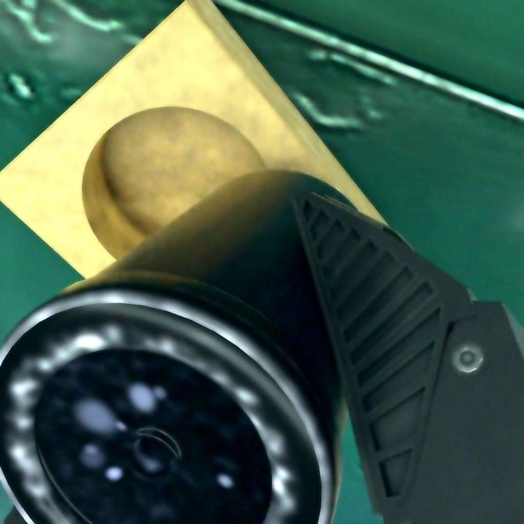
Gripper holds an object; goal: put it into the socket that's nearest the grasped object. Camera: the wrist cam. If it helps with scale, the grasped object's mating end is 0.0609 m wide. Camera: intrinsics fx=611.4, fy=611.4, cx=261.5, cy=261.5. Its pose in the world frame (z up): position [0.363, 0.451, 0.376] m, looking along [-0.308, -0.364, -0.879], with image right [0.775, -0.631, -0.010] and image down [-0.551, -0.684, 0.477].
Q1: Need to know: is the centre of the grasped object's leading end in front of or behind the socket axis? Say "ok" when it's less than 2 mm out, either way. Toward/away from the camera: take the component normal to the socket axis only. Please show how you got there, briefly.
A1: Leading end at [280, 265], socket at [178, 202]
Gap along the axis ≈ 18.4 mm
Pushed straight in, it lands at [279, 238]
Its miss has a component of 22.2 px away from the viewer
Scale that way ≈ 2.72 px/mm
Offset = 22.2 / 2.72 = 8.2 mm
Final answer: Behind
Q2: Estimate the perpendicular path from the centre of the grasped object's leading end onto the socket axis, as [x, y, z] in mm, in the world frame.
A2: [-17.6, 31.4, 0.0]
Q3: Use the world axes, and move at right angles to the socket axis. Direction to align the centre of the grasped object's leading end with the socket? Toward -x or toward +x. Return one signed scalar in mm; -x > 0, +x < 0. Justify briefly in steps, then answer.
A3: Move to the right ≈ -35.0 mm, along [0.67, -0.74, 0.00]
Move away from the viewer ≈ -8.2 mm, along [-0.74, -0.67, 0.00]
x: -35.0 × 0.67 + -8.2 × -0.74 = -17.4 mm
Final answer: 17.4
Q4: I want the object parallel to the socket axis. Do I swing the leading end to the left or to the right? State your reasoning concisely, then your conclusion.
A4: Leading end at [280, 265]
50 mm back along its center line: [232, 336]
If it were straight, that would be at [283, 365]
The difference has a component of 54.7 px to the left
At about 4.17 px/mm, that's 54.7 / 4.17 = 13.1 mm
Its tail end leans asin(13.1 / 50) = 15° that way, so its leading end points to the right
Final answer: Left
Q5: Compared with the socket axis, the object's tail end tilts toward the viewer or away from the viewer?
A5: Toward
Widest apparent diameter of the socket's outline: 195 px
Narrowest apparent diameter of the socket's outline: 175 px
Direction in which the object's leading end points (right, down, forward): [0.25, -0.34, 0.91]
